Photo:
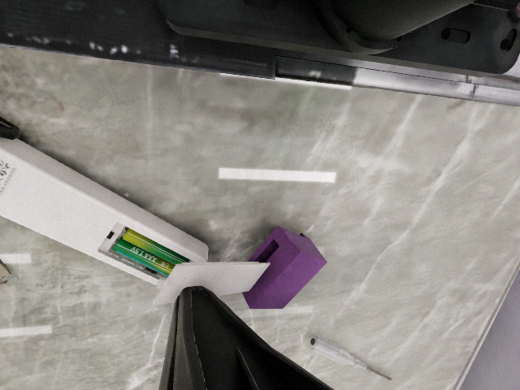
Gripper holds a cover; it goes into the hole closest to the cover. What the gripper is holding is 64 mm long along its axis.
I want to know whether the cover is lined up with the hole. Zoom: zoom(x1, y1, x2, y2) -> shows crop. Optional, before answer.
zoom(120, 200, 290, 370)
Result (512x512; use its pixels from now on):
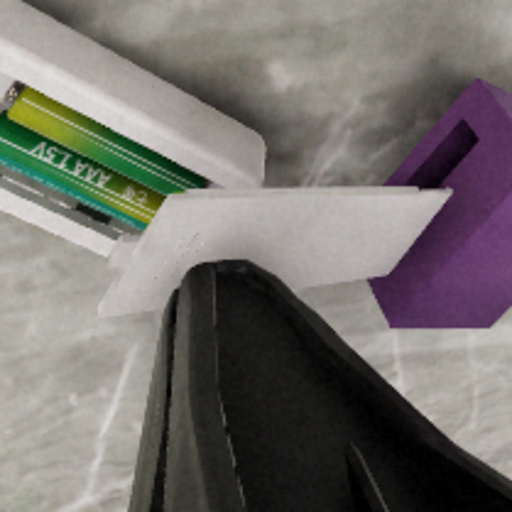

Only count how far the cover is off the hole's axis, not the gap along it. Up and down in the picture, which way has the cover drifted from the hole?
Down

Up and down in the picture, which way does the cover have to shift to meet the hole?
Up

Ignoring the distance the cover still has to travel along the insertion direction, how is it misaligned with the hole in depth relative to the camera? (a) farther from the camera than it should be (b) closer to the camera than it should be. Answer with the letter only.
b

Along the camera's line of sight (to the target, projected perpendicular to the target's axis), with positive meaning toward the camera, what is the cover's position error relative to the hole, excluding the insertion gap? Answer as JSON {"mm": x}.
{"mm": 3}

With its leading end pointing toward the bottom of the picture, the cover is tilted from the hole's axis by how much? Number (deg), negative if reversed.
-9

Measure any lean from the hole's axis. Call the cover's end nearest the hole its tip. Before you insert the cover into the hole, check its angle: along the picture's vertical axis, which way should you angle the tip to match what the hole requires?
Down
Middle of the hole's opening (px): (429, 175)
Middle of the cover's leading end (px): (421, 231)
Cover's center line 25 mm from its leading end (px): (329, 239)
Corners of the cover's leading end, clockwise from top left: (450, 187), (455, 194), (392, 274), (388, 267)
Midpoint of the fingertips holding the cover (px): (280, 295)
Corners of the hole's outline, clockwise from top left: (463, 117), (480, 139), (395, 234), (382, 209)
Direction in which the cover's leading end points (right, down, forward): [0.65, 0.21, 0.73]
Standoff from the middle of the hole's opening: 3 mm
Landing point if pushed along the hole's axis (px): (429, 232)
